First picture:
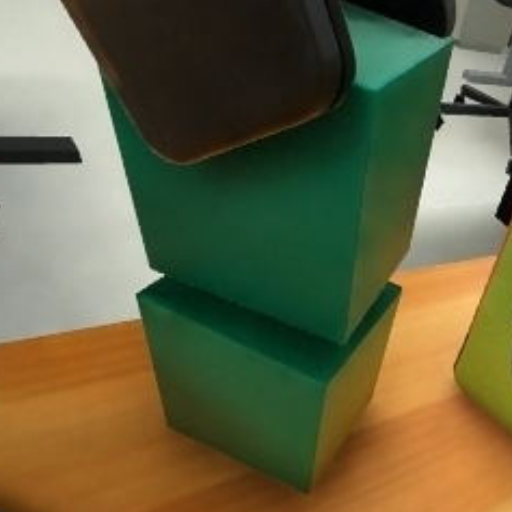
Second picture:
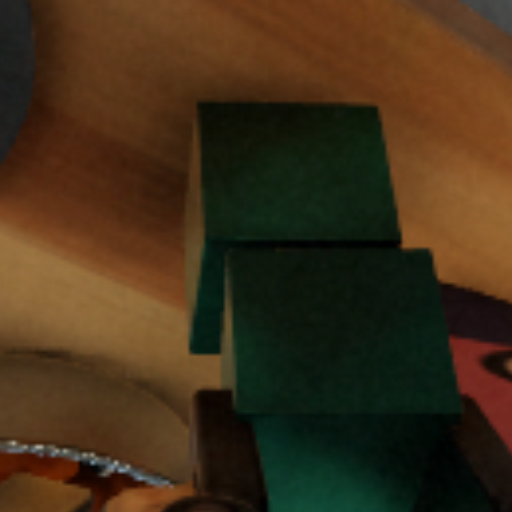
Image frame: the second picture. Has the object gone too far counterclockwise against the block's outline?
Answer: Yes
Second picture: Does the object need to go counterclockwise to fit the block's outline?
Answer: No
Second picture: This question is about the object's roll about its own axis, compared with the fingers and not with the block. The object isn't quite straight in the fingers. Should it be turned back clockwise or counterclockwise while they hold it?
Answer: It should be turned back clockwise, 1.8 degrees.
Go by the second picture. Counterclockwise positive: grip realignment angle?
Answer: -1.8°
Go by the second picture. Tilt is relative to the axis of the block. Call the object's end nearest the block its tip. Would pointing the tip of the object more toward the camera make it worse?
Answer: No
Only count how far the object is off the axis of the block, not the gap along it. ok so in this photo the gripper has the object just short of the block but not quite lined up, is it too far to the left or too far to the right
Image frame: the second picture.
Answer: too far to the right
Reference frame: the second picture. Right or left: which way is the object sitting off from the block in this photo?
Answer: right
